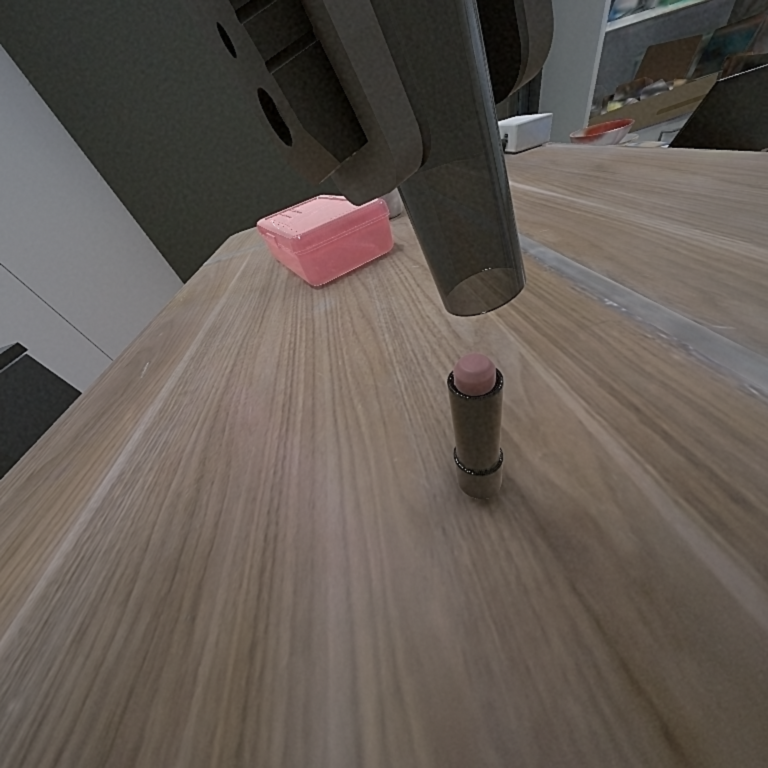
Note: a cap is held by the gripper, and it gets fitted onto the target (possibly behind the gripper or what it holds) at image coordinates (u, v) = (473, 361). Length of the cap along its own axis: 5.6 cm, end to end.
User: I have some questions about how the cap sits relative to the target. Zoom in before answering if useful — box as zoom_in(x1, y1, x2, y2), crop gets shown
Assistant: zoom_in(260, 110, 630, 480)
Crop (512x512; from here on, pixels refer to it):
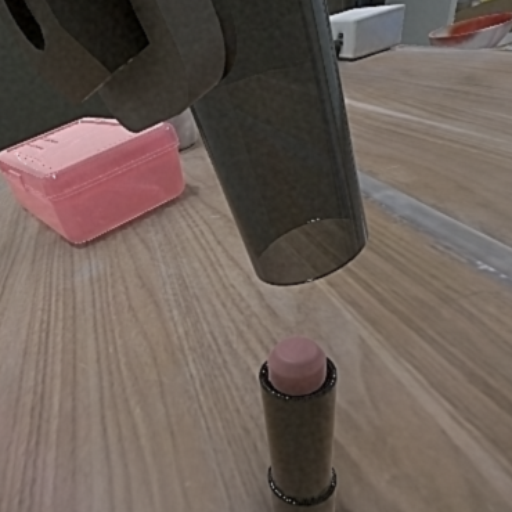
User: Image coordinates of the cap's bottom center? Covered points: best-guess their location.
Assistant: [307, 250]
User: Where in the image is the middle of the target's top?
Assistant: [295, 348]
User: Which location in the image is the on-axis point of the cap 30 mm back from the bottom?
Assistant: [247, 44]
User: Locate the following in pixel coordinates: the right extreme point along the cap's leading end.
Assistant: [368, 231]
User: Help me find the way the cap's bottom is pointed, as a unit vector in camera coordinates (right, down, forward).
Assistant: [0.46, 0.64, 0.61]
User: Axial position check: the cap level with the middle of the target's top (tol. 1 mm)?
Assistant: no
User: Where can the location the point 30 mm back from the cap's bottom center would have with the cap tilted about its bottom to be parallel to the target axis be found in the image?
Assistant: [304, 17]
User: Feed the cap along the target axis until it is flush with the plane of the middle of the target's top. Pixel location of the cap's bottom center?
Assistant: [308, 339]
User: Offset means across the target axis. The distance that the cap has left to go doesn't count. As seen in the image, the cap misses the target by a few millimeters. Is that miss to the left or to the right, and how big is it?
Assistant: To the right, 2.6 mm
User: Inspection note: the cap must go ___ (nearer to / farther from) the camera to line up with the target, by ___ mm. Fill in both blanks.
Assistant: Nearer to, 2.4 mm
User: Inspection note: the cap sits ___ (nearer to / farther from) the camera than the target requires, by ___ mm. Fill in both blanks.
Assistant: Farther from, 2.4 mm
